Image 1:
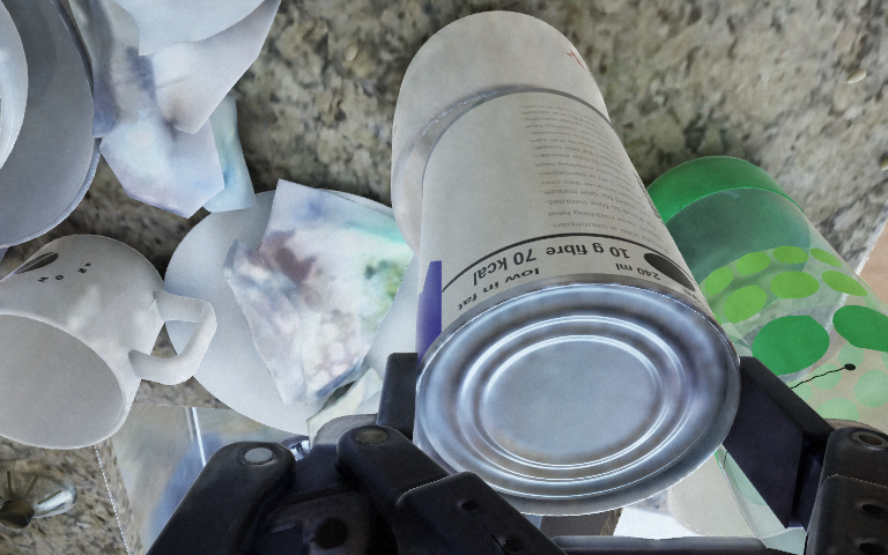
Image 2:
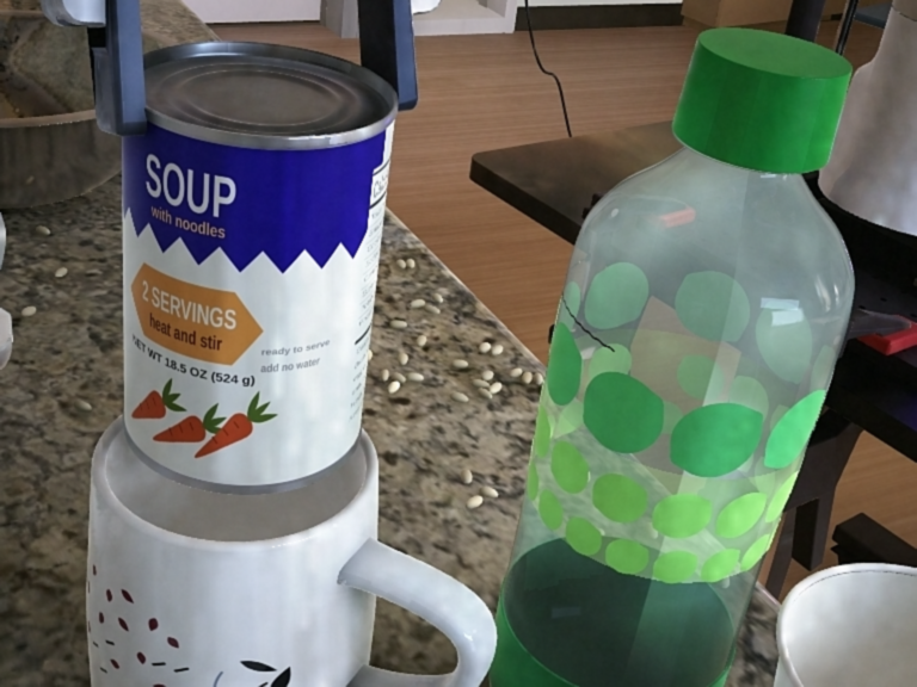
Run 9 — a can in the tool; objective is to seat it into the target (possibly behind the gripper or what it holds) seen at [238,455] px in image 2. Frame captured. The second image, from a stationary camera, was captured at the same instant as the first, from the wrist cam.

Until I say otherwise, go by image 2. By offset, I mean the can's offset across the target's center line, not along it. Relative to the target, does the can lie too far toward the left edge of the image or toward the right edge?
It lies too far toward the right edge.
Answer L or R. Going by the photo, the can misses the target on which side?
R
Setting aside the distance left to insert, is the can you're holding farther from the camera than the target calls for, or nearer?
Farther
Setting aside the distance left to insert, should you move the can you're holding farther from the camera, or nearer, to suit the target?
Nearer
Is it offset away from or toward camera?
Away
